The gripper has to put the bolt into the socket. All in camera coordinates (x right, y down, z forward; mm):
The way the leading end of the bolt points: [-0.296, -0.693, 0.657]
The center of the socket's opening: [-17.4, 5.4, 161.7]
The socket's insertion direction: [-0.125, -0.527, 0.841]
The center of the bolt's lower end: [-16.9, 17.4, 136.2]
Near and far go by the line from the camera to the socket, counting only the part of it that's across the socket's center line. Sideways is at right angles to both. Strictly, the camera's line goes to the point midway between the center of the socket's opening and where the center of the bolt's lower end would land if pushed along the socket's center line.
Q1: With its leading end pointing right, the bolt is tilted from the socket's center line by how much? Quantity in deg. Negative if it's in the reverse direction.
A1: -11

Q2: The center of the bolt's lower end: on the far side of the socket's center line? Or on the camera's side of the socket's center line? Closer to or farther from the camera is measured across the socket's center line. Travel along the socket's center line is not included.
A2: Camera's side

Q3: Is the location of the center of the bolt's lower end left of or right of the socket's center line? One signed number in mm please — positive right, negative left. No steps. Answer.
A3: -3.1

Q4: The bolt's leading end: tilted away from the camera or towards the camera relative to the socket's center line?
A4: Towards
